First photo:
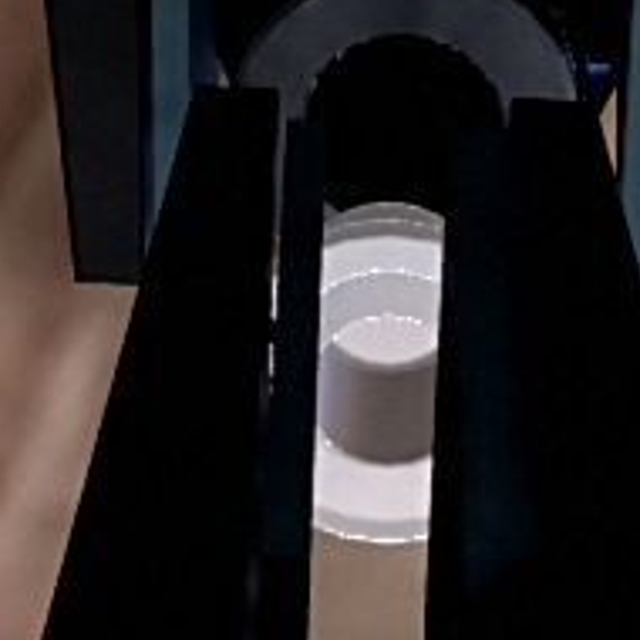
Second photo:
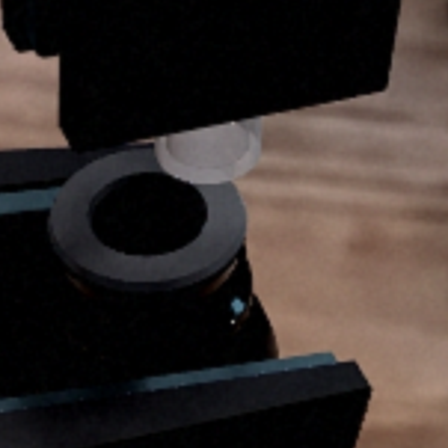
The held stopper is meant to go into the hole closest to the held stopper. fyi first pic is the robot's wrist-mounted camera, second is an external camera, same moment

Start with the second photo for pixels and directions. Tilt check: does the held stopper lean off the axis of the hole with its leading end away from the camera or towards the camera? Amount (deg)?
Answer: towards, 3.2 degrees
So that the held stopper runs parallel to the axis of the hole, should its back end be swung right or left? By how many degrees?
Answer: right, 0.2 degrees
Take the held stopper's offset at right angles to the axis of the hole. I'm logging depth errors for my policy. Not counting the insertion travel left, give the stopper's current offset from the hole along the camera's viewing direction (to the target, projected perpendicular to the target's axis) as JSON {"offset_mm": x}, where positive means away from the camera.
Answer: {"offset_mm": 2}
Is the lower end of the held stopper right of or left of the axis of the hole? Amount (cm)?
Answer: right, 0.6 cm
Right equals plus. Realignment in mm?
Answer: -6 mm
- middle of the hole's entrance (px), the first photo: (402, 134)
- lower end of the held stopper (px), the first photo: (388, 287)
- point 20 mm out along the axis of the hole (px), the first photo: (381, 284)
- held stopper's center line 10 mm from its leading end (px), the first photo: (388, 371)
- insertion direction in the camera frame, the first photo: [0.09, -0.26, 0.96]
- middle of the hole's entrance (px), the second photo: (147, 213)
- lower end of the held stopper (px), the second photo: (208, 151)
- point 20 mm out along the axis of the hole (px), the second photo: (139, 54)
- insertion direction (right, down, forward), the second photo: [-0.01, 0.69, 0.72]
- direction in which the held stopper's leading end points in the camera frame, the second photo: [-0.01, 0.73, 0.68]
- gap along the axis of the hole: 0.6 cm
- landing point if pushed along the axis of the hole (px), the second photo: (209, 197)
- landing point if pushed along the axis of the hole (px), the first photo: (395, 242)
